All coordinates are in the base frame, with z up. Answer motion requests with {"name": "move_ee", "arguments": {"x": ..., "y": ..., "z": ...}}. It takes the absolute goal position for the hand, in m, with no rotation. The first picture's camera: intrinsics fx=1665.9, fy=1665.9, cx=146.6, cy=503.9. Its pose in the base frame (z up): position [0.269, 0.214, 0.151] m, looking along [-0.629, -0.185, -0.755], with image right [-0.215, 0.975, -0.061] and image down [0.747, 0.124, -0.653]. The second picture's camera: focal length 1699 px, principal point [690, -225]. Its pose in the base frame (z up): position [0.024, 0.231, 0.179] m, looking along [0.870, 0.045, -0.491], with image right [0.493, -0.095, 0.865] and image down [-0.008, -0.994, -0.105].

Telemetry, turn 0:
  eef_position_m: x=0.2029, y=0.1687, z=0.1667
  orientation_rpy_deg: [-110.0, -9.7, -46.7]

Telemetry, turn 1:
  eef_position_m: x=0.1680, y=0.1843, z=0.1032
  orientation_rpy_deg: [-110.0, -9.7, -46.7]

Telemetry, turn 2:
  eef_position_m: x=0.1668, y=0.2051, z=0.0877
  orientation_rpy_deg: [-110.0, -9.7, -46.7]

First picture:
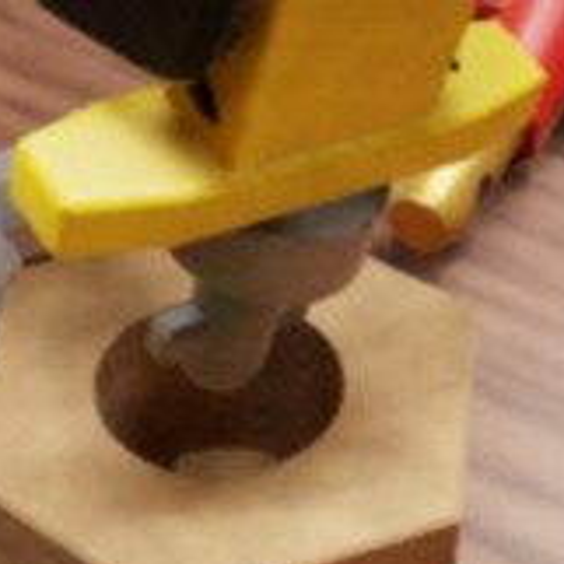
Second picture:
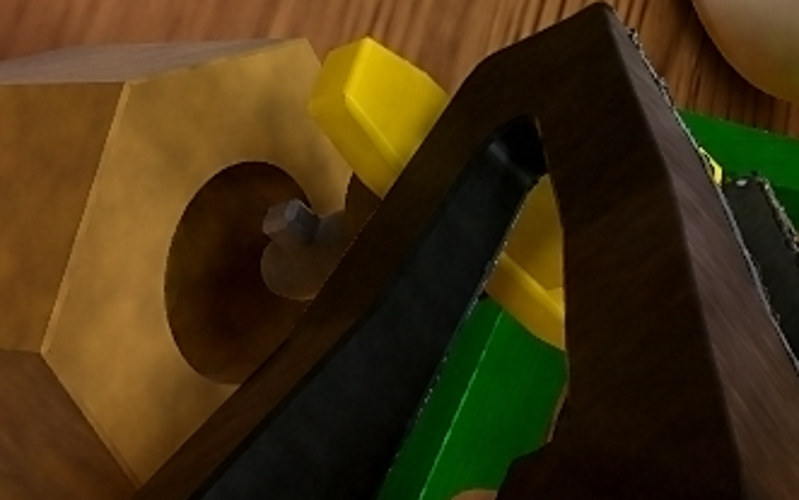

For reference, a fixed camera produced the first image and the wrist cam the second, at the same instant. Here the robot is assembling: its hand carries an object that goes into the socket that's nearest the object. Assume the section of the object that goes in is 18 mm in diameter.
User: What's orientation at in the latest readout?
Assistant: [-110.0, -9.7, -46.7]
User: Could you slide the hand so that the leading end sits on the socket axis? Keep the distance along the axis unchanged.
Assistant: {"name": "move_ee", "arguments": {"x": 0.1653, "y": 0.2051, "z": 0.0877}}
